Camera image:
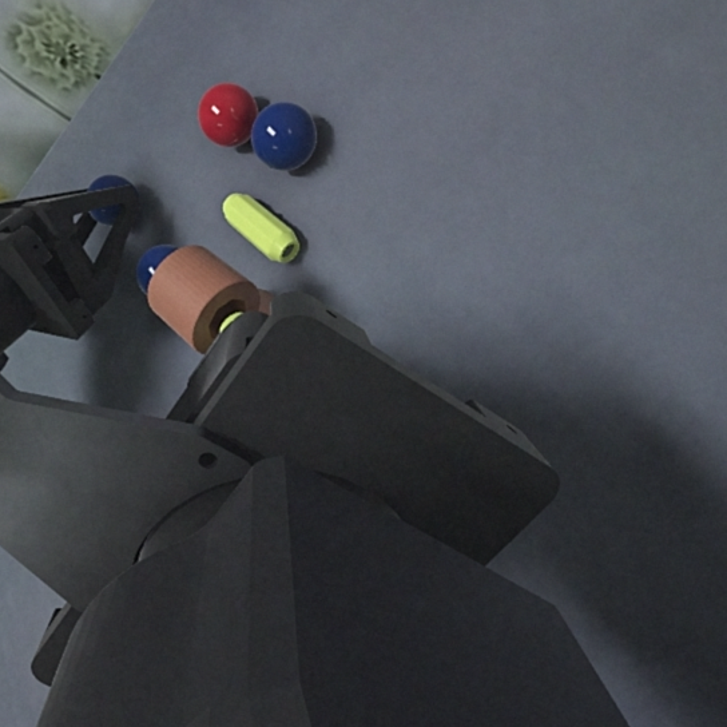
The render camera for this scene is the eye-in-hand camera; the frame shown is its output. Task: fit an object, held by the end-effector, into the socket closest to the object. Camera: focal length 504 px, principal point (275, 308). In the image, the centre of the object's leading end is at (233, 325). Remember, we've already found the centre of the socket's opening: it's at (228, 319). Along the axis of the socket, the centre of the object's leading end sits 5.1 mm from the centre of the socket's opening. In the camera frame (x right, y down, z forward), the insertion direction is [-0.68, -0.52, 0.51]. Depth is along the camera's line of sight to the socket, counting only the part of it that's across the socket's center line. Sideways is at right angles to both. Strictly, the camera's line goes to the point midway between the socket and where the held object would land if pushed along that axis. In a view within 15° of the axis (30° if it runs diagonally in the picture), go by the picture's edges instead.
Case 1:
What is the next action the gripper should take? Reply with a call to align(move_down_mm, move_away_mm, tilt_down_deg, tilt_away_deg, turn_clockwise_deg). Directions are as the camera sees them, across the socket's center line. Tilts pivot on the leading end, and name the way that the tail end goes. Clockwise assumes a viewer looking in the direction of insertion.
align(-0.3, 1.7, -6, 1, 0)
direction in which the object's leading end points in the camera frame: [-0.59, -0.59, 0.54]
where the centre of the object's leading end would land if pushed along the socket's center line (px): (225, 318)
